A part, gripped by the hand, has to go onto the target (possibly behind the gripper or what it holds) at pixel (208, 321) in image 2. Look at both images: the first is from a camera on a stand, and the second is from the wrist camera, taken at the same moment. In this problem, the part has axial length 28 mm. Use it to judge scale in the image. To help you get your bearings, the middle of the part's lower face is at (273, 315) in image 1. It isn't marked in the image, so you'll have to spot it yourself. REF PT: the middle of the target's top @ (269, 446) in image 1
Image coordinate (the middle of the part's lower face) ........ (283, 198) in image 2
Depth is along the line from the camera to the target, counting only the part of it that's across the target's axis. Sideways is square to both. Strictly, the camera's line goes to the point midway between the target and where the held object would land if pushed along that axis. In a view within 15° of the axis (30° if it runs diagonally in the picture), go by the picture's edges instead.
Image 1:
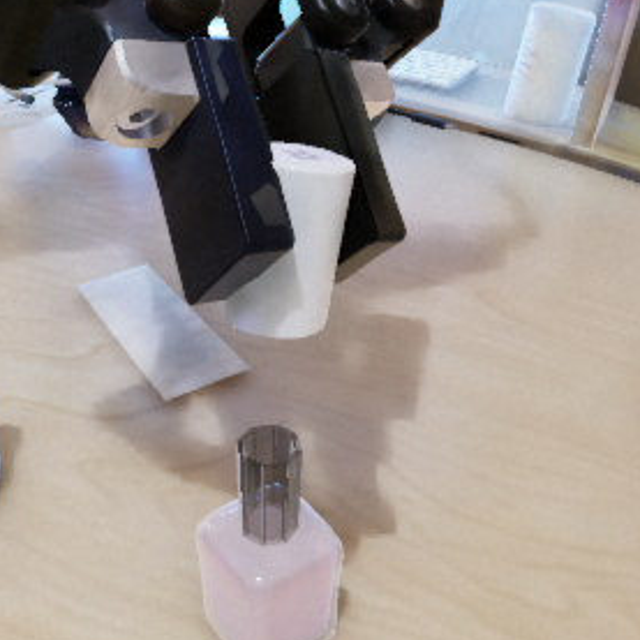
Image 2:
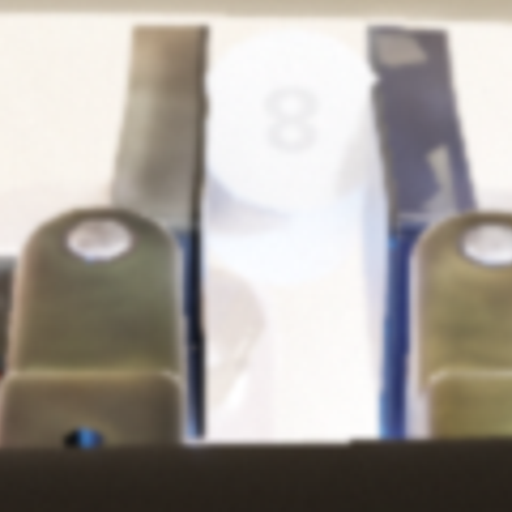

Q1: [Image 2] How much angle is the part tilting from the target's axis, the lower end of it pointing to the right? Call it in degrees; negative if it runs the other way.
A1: 6

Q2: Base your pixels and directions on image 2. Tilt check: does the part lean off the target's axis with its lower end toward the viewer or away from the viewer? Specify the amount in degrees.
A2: 7° away

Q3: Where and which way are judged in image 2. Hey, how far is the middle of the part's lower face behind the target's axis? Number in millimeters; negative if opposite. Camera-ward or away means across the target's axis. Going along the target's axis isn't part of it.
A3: 4.8

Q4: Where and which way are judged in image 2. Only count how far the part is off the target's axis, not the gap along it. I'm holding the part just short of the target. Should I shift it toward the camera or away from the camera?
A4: I should shift it toward the camera.

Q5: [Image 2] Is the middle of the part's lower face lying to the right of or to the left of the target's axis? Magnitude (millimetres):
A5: 0.5 mm right
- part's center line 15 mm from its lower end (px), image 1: (287, 230)
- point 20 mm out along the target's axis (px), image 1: (271, 365)
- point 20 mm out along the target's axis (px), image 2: (235, 274)
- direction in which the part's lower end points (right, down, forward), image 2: [-0.02, 0.25, 0.97]
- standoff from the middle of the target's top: 34.1 mm
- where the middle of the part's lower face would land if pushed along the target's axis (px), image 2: (232, 288)
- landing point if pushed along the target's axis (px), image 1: (268, 462)

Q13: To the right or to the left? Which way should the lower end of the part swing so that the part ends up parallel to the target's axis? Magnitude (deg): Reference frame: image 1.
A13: 5° right

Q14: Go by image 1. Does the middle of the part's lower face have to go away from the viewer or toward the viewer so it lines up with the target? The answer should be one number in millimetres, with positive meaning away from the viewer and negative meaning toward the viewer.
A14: 4.9
